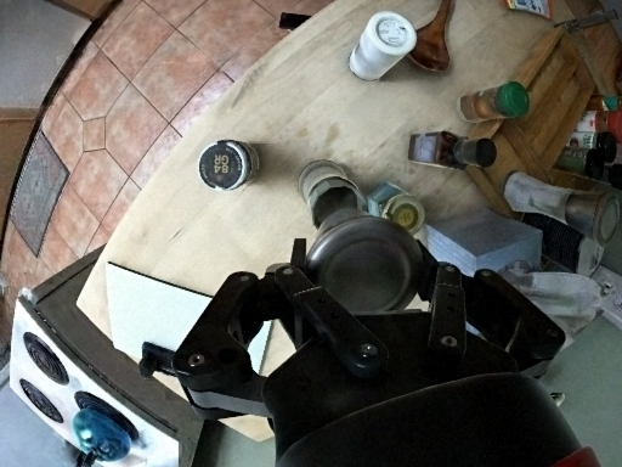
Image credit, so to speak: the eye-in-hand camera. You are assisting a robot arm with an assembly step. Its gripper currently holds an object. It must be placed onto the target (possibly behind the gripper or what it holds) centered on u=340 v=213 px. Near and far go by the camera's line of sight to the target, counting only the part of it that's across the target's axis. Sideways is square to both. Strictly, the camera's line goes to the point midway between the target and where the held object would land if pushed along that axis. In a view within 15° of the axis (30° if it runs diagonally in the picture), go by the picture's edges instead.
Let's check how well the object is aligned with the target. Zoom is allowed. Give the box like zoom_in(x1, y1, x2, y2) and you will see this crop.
zoom_in(250, 160, 420, 330)
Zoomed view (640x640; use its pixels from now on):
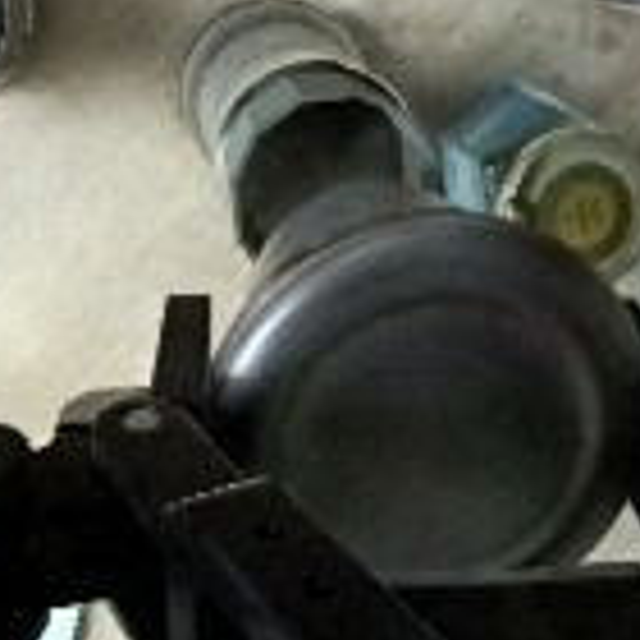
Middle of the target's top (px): [340, 200]
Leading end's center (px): [374, 304]
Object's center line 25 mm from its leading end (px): [395, 353]
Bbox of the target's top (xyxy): [230, 89, 446, 306]
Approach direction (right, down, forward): [-0.03, -0.29, 0.96]
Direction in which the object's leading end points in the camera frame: [-0.01, -0.30, 0.96]
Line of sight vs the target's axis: 15.1°

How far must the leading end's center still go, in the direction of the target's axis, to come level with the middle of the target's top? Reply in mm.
Unclear at this size: roughly 0 to 15 mm. A closer look would settle it.
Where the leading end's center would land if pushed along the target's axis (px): [366, 288]
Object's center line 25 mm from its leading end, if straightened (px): [399, 352]

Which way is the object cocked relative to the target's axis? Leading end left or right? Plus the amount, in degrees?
1.5° right

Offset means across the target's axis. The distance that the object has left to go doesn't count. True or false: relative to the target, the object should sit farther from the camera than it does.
False

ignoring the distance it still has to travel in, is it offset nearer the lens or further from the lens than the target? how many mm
further from the lens, 18.4 mm
